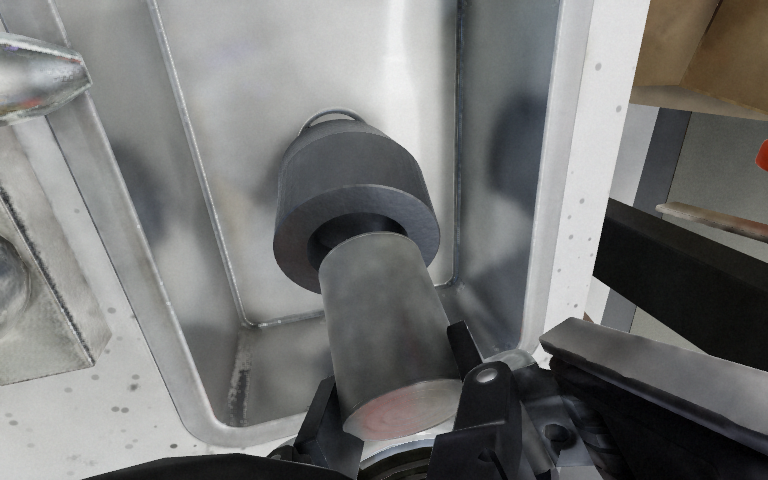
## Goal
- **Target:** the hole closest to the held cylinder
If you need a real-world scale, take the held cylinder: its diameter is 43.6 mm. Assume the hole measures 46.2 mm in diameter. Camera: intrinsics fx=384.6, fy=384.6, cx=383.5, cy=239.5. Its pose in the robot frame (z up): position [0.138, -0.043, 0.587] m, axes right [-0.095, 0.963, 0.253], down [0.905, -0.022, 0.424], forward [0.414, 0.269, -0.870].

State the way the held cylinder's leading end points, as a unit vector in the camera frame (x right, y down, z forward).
[-0.24, -0.70, 0.68]
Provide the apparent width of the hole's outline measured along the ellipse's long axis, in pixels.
104 px
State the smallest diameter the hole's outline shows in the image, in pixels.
69 px
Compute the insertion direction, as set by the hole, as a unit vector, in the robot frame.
[-0.36, 0.08, -0.93]
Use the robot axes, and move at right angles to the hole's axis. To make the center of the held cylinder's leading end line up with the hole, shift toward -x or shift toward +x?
+x
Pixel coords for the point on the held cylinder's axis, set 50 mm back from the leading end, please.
(403, 382)
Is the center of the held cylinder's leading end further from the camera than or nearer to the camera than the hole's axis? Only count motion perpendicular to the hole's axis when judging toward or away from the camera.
Nearer
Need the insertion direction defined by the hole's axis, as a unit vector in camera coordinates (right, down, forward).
[-0.12, -0.72, 0.68]
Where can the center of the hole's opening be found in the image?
(359, 250)
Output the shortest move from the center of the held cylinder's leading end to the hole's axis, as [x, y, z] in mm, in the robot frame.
[3.3, -3.4, -1.6]
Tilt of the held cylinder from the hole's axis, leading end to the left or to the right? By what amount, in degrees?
Left, 7°
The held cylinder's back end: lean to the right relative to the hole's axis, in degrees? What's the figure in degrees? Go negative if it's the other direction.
7
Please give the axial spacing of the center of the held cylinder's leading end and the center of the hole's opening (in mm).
13.3 mm
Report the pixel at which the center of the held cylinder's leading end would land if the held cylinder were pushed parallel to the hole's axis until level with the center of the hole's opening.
(367, 245)
